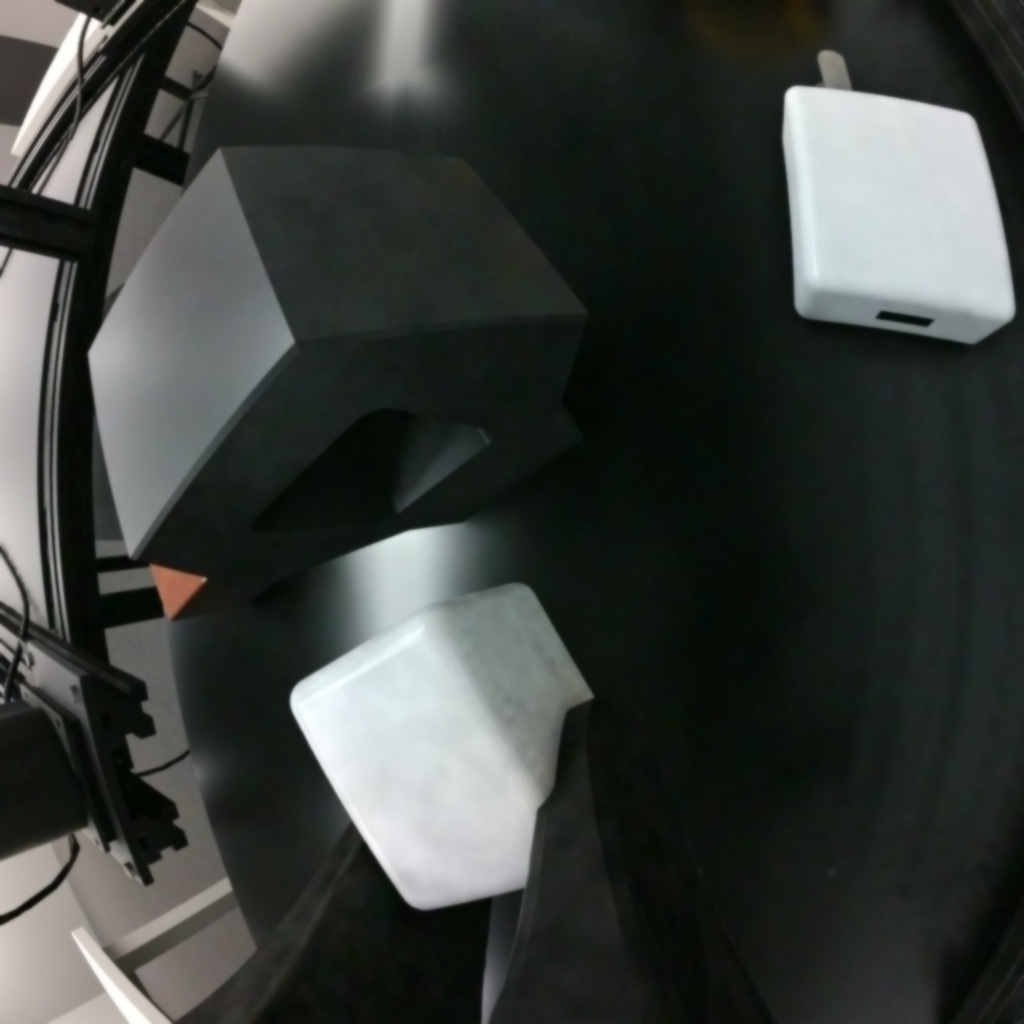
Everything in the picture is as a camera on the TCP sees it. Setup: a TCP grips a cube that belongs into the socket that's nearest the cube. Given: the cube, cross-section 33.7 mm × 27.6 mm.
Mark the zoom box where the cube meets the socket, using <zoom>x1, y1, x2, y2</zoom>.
<zoom>80, 340, 700, 960</zoom>
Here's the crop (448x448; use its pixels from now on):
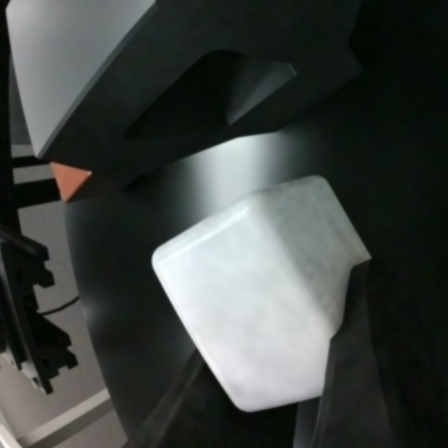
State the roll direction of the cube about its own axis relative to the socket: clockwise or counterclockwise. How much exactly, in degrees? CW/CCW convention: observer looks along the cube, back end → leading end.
6.5 degrees clockwise
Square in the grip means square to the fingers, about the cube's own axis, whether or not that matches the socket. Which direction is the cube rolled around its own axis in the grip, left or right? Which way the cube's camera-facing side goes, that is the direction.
right
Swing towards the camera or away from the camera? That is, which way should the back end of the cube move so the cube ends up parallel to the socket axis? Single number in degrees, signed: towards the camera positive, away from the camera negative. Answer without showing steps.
-1.5
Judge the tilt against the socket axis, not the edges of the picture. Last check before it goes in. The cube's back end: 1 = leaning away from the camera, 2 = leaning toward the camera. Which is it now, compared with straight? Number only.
2
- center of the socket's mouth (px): (217, 100)
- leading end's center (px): (241, 209)
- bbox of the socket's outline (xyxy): [115, 46, 305, 141]
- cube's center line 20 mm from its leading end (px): (291, 298)
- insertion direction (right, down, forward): [-0.49, -0.85, 0.18]
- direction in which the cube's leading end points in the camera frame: [-0.49, -0.85, 0.20]
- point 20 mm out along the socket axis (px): (262, 185)
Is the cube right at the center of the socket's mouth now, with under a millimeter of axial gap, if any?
no
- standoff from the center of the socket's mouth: 22 mm
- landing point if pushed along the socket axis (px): (192, 112)
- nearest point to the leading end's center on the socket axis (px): (267, 194)
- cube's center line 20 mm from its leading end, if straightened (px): (291, 297)
